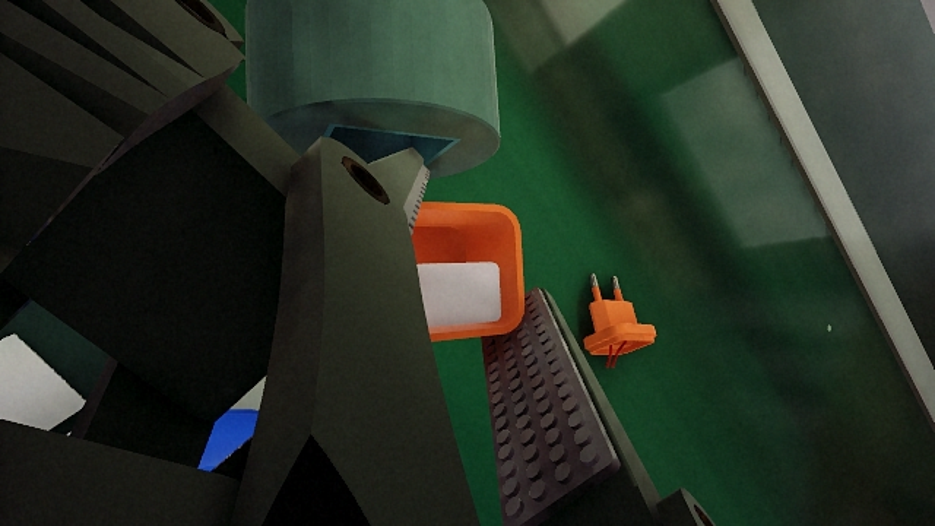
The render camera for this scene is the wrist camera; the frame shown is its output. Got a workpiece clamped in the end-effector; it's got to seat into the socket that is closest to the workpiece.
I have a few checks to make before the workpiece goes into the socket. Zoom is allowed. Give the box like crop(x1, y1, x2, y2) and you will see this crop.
crop(270, 0, 770, 500)
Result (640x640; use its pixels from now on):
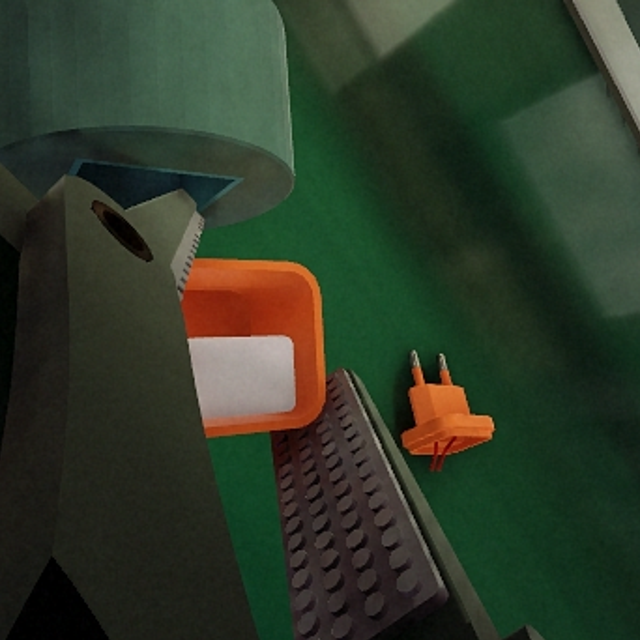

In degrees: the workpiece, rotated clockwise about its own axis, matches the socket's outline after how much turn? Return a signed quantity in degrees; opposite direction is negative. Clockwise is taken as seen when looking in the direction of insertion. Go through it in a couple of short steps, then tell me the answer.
Across its leading end, its midline runs from [151, 271] to [271, 274]
Matched to the socket, that would run from [152, 271] to [270, 275]
So it's rolled about 2° counterclockwise
Answer: 2

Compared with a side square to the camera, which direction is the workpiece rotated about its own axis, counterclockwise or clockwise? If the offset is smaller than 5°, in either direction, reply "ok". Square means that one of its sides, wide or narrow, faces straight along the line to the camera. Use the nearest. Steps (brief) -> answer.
Across its leading end, its midline runs from [151, 271] to [271, 274]
Square to the camera, that would run from [149, 275] to [277, 271]
So it's rolled about 22° clockwise
Answer: Clockwise

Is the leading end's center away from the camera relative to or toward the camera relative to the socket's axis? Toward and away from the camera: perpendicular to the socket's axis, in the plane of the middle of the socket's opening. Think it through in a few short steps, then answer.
Leading end at [214, 273], socket at [141, 195]
Gap along the axis ≈ 21.9 mm
Pushed straight in, it lands at [208, 174]
Its miss has a component of 20.3 px toward the camera
Scale that way ≈ 1.5 px/mm
Offset = 20.3 / 1.5 = 13.5 mm
Answer: Toward

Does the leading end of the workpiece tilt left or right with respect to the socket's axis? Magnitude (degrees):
Right, 1°

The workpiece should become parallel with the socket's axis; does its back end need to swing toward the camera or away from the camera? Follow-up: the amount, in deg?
Toward, 2°

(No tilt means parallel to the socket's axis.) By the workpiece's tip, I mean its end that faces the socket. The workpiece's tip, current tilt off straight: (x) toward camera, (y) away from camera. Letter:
x

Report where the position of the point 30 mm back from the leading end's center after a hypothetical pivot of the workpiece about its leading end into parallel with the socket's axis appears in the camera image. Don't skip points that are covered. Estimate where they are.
[221, 413]
